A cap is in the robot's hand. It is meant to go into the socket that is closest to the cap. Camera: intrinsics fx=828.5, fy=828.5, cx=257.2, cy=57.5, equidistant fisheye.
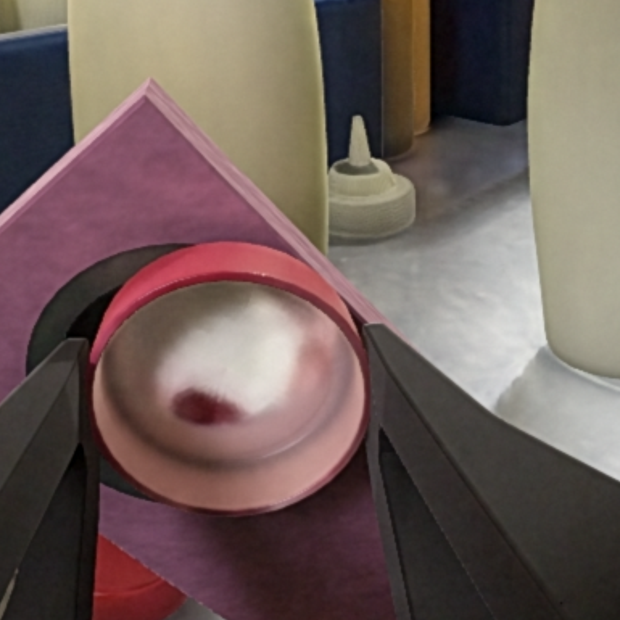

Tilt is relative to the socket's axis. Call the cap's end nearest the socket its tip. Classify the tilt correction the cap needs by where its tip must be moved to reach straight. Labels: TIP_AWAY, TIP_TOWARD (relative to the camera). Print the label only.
TIP_TOWARD
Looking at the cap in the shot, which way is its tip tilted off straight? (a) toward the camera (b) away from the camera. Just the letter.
b
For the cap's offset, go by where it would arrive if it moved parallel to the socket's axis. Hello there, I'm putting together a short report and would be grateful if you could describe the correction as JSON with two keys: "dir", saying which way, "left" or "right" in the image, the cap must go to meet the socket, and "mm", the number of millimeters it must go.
{"dir": "left", "mm": 6}
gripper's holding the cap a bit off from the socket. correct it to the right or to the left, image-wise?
to the left
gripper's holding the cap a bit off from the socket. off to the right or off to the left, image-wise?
to the right
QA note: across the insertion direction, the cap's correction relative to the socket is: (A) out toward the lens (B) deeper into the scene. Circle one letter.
B
